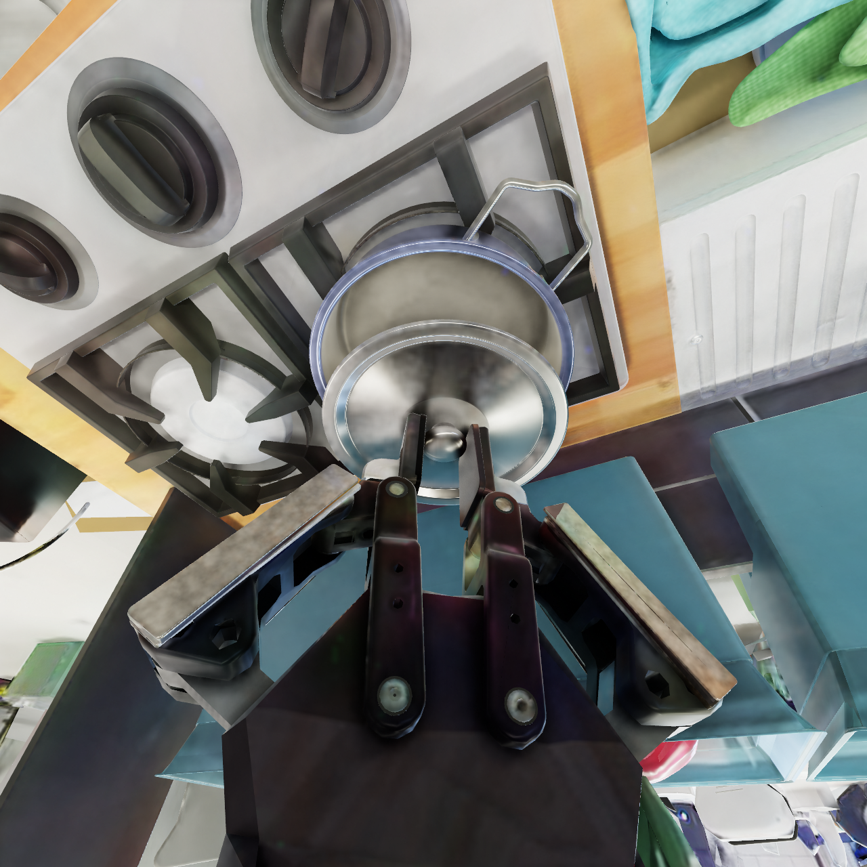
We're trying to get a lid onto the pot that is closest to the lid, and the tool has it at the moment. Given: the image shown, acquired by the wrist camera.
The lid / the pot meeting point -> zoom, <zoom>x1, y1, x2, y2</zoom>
<zoom>220, 140, 710, 630</zoom>
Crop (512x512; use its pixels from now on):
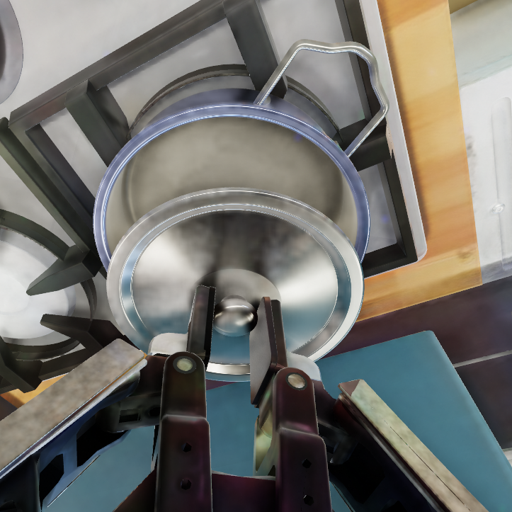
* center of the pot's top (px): (230, 247)
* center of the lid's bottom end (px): (234, 298)
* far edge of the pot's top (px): (228, 340)
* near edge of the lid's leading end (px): (237, 201)
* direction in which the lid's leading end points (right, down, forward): [0.03, -0.69, 0.73]
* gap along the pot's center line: 1 mm
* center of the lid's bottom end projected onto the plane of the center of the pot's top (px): (234, 296)

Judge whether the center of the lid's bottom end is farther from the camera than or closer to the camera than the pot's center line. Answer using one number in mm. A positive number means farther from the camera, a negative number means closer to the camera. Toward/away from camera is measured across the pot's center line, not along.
+24

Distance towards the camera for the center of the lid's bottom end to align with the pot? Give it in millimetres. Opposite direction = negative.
+24

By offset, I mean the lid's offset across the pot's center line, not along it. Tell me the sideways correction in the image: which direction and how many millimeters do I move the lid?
Left, 2 mm

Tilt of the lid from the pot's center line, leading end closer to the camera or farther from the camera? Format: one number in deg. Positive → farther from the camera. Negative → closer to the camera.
-0.2
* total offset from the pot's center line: 24 mm
